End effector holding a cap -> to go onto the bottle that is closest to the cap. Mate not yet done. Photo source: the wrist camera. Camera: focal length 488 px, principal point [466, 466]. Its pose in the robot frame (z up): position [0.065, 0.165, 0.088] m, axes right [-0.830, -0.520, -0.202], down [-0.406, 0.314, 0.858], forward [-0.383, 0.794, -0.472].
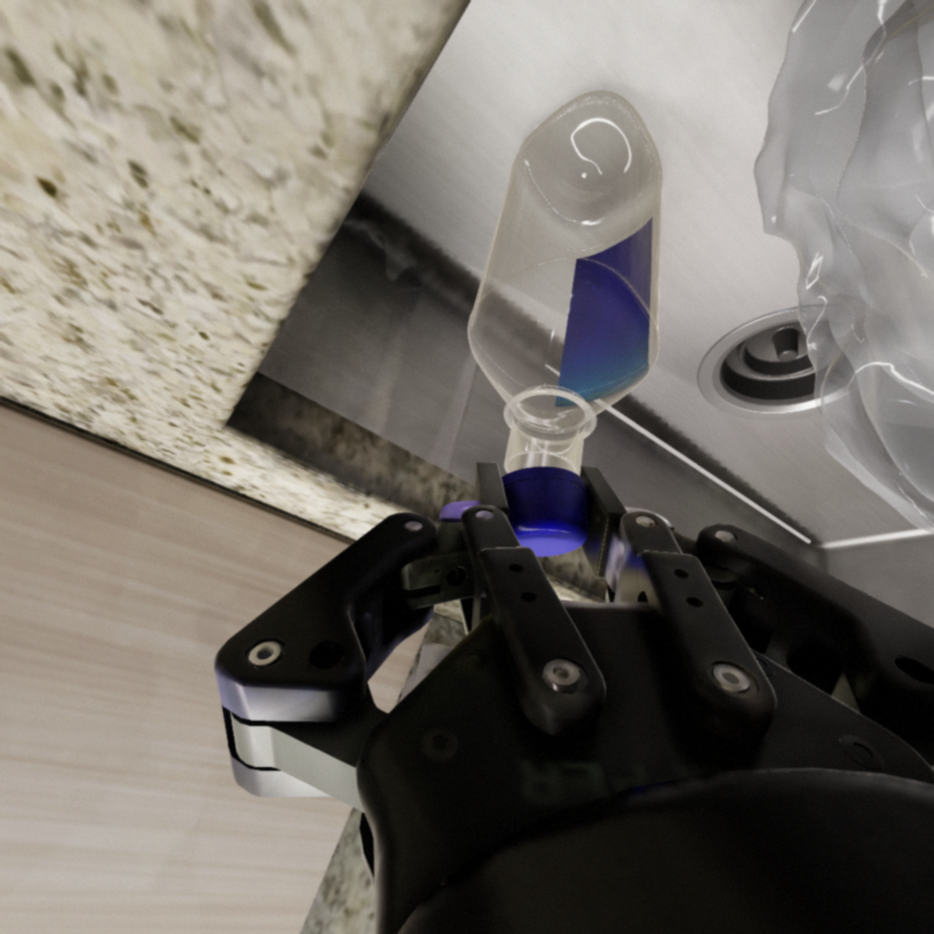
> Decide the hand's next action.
Tilt the cap's rear end 11° left, pivoting on its leading end. Shift the cap 3.4 mm closer to the camera. Then slide it straight on.
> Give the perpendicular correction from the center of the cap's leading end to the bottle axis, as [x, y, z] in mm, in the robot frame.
[2.0, -2.8, 0.0]
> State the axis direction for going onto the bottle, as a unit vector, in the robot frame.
[0.00, 0.00, -1.00]
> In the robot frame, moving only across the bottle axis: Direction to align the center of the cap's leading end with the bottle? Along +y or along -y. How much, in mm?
-y, 2.8 mm
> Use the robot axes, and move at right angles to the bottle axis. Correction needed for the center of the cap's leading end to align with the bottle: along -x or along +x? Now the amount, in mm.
+x, 2.0 mm
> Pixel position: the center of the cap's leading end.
[538, 487]
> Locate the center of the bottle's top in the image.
[541, 470]
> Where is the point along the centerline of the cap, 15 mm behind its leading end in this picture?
[541, 529]
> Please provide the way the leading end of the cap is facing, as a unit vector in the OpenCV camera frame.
[0.01, -0.87, 0.49]
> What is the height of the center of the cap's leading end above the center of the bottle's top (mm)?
4.9 mm
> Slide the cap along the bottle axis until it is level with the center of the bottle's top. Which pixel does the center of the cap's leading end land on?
[540, 475]
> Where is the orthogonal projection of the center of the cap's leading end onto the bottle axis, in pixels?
[539, 483]
